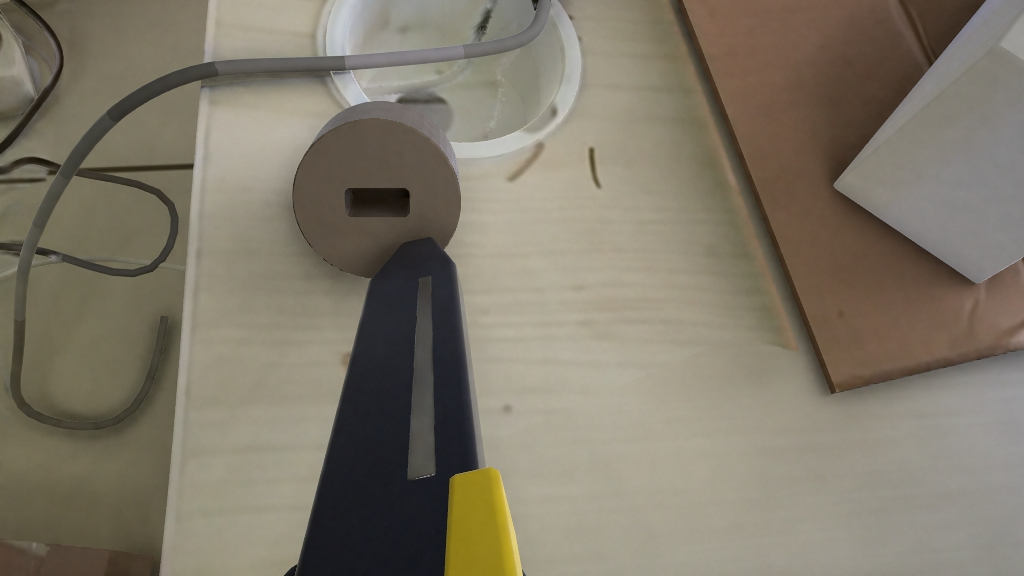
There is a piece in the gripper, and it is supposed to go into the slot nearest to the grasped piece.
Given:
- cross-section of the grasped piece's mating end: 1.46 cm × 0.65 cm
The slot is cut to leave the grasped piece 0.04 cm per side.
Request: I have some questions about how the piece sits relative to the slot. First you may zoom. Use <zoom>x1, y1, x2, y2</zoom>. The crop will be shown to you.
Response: <zoom>300, 180, 530, 410</zoom>
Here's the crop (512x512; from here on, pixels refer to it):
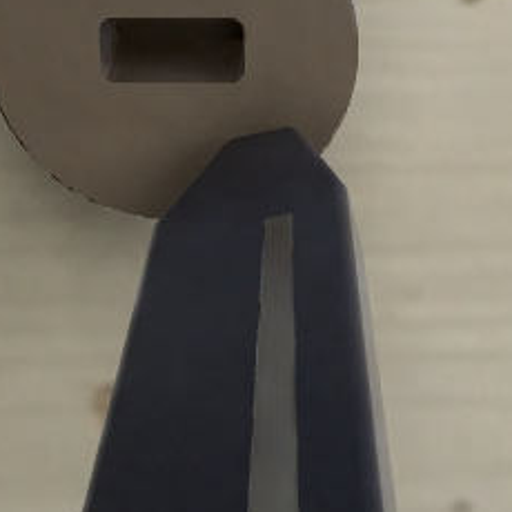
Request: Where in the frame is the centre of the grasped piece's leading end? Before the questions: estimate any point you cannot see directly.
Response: (263, 143)
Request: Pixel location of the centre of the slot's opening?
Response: (172, 50)
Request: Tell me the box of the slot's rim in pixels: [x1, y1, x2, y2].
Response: [97, 17, 245, 83]
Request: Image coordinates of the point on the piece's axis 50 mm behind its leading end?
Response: (253, 359)
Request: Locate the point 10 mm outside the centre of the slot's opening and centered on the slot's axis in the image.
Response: (165, 78)
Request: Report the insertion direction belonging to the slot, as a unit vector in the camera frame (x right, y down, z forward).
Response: [-0.08, -0.38, 0.92]
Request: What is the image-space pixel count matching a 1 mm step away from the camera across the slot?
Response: 9.0
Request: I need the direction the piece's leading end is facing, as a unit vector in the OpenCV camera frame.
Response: [-0.09, -0.40, 0.91]
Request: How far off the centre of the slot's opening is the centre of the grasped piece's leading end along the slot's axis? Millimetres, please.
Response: 5 mm
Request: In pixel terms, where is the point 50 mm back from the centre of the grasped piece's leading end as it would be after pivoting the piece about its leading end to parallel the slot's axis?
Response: (249, 348)
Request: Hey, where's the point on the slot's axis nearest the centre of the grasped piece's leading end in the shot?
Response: (169, 63)
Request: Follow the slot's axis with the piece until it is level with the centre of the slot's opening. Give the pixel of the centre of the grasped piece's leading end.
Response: (264, 129)
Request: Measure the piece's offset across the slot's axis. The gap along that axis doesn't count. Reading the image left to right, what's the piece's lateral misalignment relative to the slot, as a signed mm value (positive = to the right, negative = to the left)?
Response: +11 mm
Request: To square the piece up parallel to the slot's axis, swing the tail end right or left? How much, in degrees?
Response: 0 deg
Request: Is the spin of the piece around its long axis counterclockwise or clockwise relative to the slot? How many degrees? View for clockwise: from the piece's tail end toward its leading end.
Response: counterclockwise, 13 deg
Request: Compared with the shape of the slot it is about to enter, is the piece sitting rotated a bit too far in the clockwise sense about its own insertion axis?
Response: No
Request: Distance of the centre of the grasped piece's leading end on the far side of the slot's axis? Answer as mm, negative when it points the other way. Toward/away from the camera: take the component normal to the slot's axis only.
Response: 7
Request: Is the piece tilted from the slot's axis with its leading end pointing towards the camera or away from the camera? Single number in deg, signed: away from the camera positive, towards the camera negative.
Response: -1
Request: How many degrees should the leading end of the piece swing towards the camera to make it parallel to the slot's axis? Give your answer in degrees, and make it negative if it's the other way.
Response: -1
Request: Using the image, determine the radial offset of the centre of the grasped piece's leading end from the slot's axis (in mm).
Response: 13 mm
